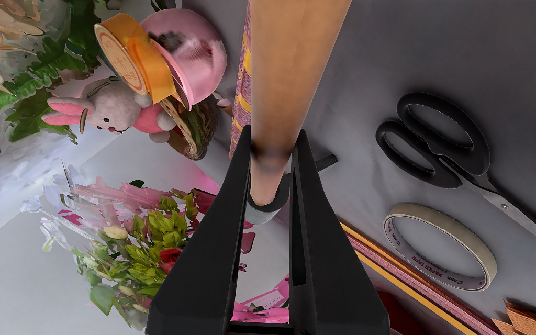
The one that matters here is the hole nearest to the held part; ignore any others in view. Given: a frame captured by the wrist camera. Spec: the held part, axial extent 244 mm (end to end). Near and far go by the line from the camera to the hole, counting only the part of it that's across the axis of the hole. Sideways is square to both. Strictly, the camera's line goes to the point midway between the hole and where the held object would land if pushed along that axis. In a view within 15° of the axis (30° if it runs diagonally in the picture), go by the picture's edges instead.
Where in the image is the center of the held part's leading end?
(262, 192)
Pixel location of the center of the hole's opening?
(266, 189)
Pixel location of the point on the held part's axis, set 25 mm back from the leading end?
(264, 186)
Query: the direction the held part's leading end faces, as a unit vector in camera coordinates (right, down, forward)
[-0.05, 0.24, 0.97]
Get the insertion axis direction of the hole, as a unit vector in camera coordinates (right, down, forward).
[-0.16, 0.31, 0.94]
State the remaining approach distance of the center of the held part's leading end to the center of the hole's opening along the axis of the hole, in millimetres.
Hard to tell from this far: probably 0 to 11 mm. A closer look would settle it.
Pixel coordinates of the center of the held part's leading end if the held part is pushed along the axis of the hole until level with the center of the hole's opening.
(262, 194)
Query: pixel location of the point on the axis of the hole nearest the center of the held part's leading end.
(267, 188)
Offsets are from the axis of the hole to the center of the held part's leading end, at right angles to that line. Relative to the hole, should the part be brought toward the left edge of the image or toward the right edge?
It should be brought toward the right edge.
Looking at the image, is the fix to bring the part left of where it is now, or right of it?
The fix is to bring it right.
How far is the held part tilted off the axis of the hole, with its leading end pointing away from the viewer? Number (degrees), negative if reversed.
7
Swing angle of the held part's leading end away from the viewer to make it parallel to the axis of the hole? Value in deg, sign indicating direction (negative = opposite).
-7
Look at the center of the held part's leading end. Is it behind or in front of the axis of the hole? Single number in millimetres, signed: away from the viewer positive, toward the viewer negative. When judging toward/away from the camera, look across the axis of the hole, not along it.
-5
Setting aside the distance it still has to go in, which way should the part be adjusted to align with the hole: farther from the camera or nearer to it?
Farther
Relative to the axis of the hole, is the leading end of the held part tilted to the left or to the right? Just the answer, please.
right
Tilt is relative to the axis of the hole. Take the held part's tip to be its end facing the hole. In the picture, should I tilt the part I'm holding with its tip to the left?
Yes
